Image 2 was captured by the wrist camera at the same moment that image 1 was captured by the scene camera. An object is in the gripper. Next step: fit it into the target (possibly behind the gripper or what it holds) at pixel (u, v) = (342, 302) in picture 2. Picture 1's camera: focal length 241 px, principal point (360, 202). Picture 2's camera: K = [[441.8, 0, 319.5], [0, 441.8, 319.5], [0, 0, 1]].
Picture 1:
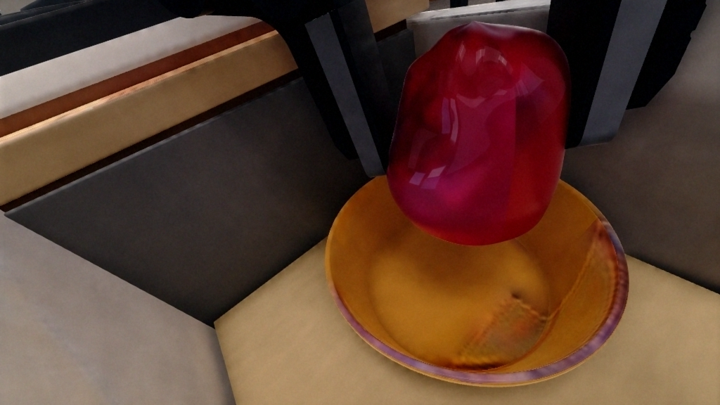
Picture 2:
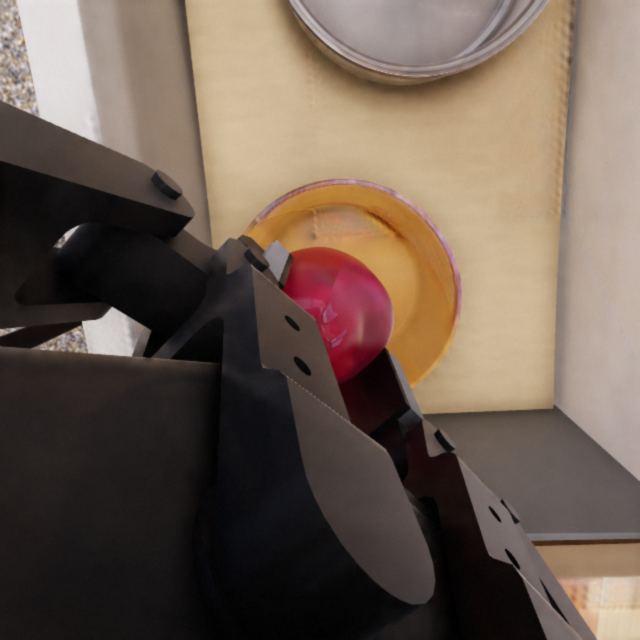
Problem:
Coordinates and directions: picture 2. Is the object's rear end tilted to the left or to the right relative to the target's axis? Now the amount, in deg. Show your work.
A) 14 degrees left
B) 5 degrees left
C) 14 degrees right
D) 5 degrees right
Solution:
Leading end at (318, 310)
10 mm back along its center line: (313, 318)
If it were straight, that would be at (316, 318)
The difference has a component of 2.8 px to the left
At about 3.26 px/mm, that's 2.8 / 3.26 = 0.9 mm
Its rear end leans asin(0.9 / 10) = 5° that way, so its leading end points to the right
=> B
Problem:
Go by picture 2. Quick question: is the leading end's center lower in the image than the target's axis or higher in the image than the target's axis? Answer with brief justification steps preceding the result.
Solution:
Leading end at (318, 310), target at (342, 302)
Gap along the axis ≈ 9.9 mm
Pushed straight in, it lands at (319, 304)
Its miss has a component of 1.9 px toward the bottom of the picture
Scale that way ≈ 2.8 px/mm
Offset = 1.9 / 2.8 = 0.7 mm
=> lower
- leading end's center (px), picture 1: (462, 191)
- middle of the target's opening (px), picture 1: (446, 228)
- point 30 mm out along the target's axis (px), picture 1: (443, 148)
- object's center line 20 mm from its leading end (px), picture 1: (469, 129)
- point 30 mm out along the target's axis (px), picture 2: (343, 324)
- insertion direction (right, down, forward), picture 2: [0.04, -0.25, 0.97]
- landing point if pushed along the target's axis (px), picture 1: (461, 213)
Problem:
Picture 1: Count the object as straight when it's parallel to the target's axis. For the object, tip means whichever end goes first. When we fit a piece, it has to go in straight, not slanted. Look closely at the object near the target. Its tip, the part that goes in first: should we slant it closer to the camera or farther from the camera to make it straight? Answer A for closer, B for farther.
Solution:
B
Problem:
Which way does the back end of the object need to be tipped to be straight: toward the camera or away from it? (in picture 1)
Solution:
The back end needs to be tipped toward the camera.
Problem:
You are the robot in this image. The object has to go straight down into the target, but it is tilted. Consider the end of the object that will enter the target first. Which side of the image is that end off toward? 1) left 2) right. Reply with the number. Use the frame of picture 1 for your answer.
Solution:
1
